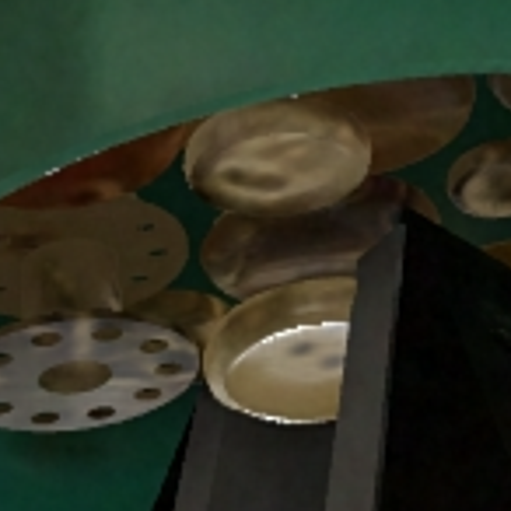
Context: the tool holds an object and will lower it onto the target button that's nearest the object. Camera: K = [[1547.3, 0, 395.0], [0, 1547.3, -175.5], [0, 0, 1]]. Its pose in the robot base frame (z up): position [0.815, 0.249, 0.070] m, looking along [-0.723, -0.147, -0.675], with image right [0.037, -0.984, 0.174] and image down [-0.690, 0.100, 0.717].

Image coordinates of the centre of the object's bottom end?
(318, 329)

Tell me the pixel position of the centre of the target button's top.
(323, 253)

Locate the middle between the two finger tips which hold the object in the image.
(417, 387)

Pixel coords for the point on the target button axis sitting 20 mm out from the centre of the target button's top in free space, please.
(356, 467)

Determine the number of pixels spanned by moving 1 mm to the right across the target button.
10.8

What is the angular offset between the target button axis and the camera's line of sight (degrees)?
62.2

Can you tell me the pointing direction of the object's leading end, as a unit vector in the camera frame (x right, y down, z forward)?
[-0.09, -0.68, 0.73]

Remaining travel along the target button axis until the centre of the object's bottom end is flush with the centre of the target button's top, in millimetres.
9.9 mm

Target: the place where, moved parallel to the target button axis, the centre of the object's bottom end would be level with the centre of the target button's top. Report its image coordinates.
(303, 226)

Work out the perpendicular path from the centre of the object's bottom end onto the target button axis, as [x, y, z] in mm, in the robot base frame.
[-5.6, -1.8, 0.0]

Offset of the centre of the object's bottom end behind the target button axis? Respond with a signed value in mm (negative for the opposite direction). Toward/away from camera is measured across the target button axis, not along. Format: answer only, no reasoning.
-5.7

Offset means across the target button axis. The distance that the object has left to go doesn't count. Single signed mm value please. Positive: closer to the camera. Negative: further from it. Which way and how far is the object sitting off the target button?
5.7

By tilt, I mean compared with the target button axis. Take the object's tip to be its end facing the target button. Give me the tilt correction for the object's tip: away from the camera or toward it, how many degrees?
Toward the camera, 4.0°

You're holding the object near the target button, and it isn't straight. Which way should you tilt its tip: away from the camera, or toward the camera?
toward

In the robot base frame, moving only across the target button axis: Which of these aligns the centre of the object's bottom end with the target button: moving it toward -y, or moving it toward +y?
-y

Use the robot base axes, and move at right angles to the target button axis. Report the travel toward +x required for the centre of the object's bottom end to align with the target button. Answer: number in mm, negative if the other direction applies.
-5.6

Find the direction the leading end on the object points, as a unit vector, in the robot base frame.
[-0.06, -0.08, -0.99]

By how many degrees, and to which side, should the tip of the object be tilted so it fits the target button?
4.4° to the left

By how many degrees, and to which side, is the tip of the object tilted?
4.4° to the right

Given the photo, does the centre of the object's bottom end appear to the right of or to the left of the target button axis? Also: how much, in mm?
1.4 mm left

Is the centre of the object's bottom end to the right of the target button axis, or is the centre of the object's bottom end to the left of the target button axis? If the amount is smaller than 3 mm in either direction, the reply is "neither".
neither
